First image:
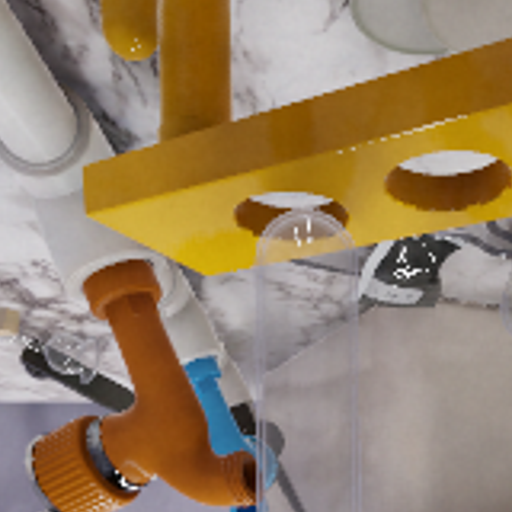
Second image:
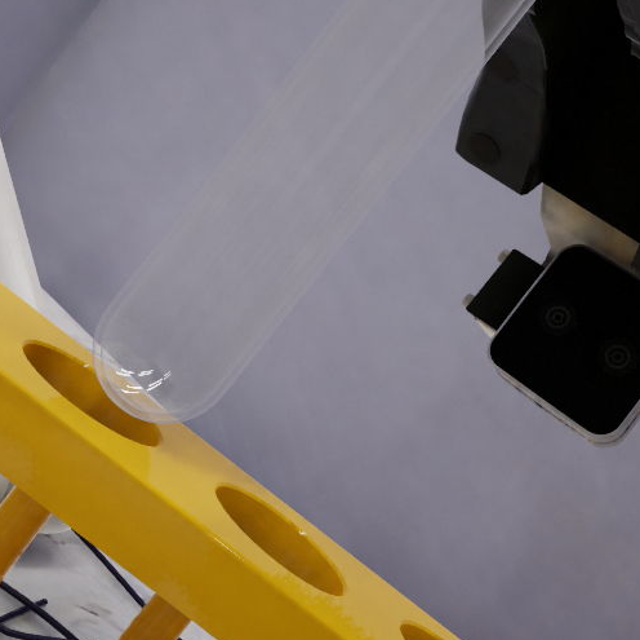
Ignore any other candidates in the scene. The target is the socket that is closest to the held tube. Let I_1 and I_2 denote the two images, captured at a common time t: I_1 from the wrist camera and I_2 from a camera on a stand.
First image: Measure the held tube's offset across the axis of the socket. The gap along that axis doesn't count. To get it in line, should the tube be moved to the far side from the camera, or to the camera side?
To the far side from the camera, 3.3 mm.
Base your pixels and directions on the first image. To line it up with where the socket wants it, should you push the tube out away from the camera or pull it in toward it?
Push out
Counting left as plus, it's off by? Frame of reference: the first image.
-2.7 mm
